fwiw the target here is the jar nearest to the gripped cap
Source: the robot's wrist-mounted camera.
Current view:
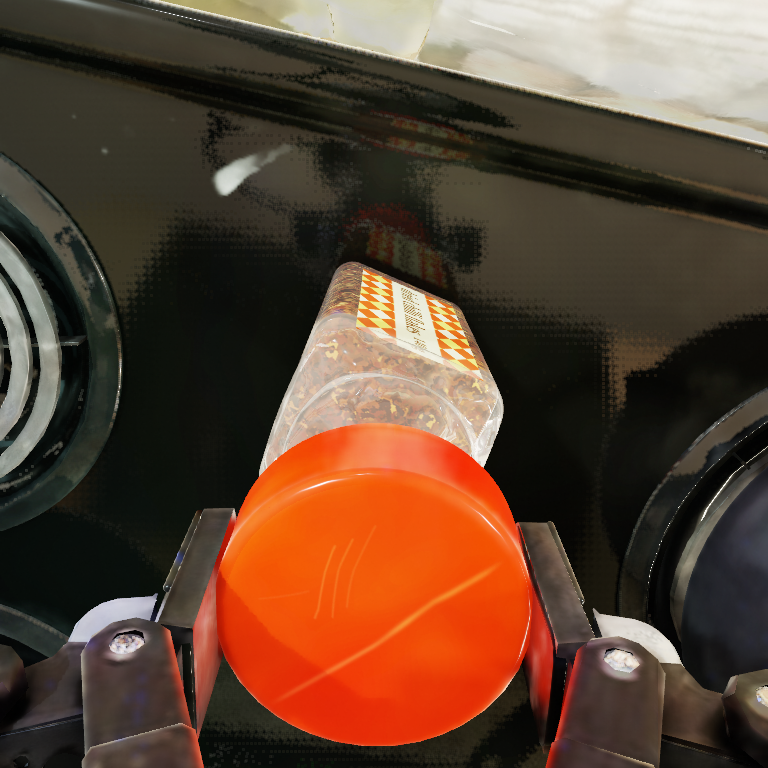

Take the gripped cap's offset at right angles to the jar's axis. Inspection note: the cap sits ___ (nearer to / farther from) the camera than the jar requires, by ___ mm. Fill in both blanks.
Nearer to, 5.1 mm
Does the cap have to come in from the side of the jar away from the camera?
No
